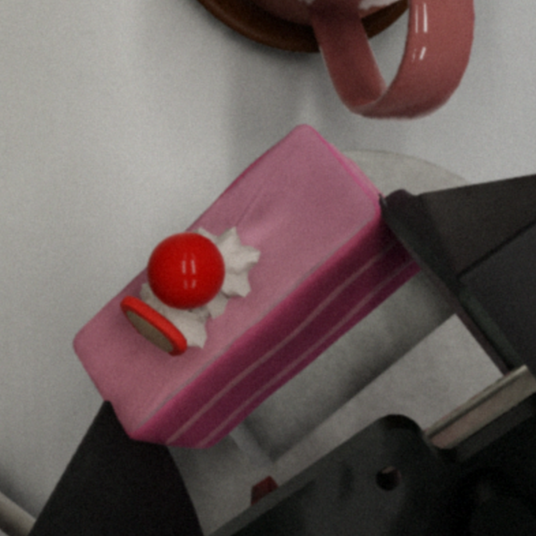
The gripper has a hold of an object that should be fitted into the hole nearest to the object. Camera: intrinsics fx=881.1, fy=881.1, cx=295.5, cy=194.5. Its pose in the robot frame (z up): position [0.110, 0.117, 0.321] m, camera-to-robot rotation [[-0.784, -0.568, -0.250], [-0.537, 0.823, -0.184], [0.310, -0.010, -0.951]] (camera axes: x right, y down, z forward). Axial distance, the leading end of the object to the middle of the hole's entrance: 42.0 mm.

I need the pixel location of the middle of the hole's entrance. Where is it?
(327, 348)

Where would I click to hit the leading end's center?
(282, 311)

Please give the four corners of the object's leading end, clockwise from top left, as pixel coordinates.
(147, 363), (358, 167), (436, 256), (209, 460)

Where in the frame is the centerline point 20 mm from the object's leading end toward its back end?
(242, 298)

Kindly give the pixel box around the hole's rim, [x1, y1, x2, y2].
[199, 224, 465, 482]

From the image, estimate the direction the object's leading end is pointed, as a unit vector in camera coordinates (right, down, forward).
[0.38, 0.25, 0.89]

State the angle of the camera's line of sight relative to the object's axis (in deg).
25

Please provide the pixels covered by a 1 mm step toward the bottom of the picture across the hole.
3.7

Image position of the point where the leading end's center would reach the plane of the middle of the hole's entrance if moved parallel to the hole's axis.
(335, 357)

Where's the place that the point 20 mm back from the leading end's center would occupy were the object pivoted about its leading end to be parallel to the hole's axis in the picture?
(249, 282)

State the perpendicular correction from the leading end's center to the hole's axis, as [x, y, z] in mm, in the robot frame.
[2.4, -0.9, -2.3]

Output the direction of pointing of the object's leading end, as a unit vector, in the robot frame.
[-0.67, -0.16, -0.73]

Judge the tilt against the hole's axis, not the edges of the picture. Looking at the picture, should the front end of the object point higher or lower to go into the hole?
lower

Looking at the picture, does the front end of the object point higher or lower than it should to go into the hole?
higher

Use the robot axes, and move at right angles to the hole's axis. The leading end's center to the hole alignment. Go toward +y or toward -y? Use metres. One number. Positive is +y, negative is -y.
-0.0009

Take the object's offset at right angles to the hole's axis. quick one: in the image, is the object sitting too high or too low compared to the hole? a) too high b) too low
b

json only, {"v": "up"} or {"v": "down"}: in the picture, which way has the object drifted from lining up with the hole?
{"v": "down"}

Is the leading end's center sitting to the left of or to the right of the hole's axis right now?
right

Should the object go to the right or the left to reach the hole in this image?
The left

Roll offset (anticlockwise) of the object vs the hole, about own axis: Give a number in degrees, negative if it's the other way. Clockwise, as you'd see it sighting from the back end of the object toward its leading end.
-2

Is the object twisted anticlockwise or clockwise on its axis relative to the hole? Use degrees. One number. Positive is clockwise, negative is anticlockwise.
2

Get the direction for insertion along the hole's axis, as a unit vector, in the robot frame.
[-0.70, 0.00, -0.72]
